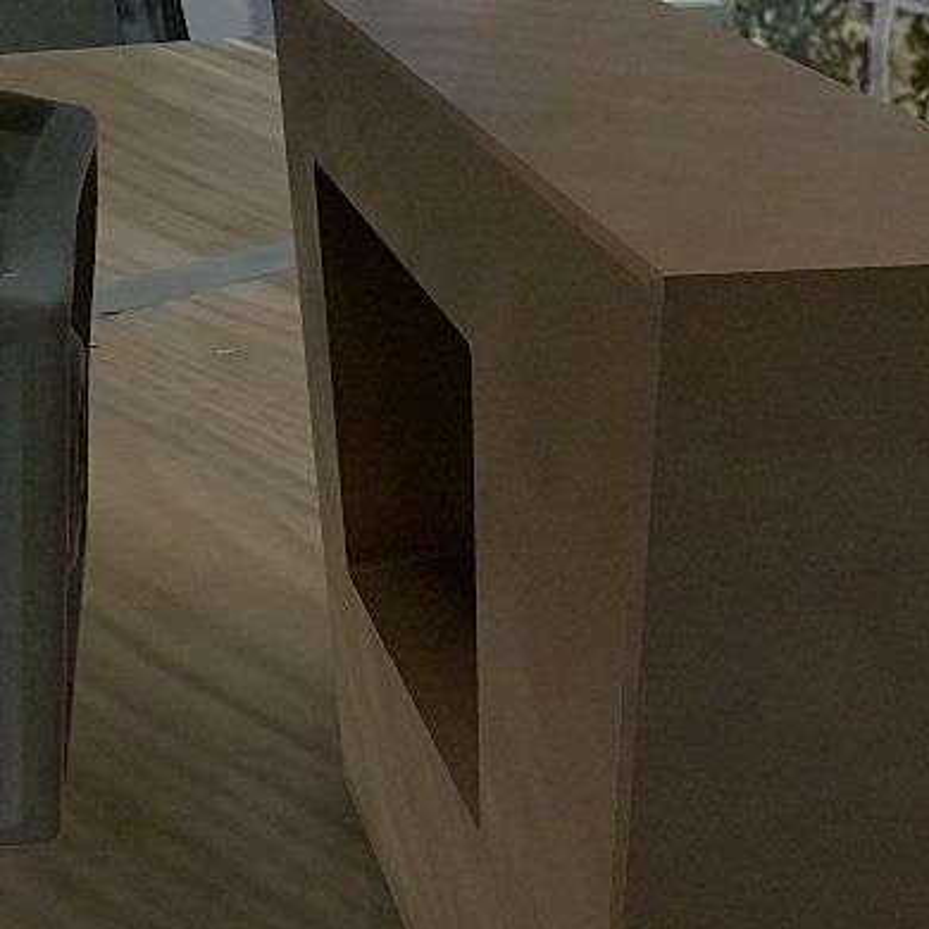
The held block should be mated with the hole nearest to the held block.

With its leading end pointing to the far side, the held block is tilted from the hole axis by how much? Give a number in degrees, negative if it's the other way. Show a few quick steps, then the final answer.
If it were straight, the held block would be seen about 89° from end-on
It's seen about 92° from end-on
Its tail end leans 92 - 89 = 3° to the far side, so its leading end points to the near side
So: -3

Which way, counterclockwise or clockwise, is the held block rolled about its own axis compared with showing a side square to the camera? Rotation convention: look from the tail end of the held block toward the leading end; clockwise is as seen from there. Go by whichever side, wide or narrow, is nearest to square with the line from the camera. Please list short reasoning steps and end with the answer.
Across its leading end, its midline runs from (79, 675) to (89, 185)
Square to the camera, that would run from (73, 726) to (94, 177)
So it's rolled about 28° clockwise
So: clockwise

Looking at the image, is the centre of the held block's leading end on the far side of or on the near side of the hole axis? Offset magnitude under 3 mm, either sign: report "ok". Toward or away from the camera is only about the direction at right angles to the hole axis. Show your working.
Leading end at (83, 454), hole at (394, 486)
Gap along the axis ≈ 27.3 mm
Pushed straight in, it lands at (374, 424)
Its miss has a component of 8.4 px to the far side
Scale that way ≈ 1.98 px/mm
Offset = 8.4 / 1.98 = 4.2 mm
So: far side

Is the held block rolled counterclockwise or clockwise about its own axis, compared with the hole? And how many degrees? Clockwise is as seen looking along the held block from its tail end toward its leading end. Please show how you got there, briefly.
Across its leading end, its midline runs from (79, 675) to (89, 185)
Matched to the hole, that would run from (78, 679) to (89, 183)
So it's rolled about 1° clockwise
So: clockwise, 1°

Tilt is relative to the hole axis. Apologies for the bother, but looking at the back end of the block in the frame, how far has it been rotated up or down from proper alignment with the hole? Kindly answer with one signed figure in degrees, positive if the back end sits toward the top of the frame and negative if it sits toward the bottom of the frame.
+12°

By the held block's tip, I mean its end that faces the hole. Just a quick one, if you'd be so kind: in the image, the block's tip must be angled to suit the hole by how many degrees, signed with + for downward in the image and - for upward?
-12°
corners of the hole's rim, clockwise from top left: (312, 157), (471, 345), (481, 837), (347, 572)
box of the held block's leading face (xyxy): [64, 105, 100, 851]
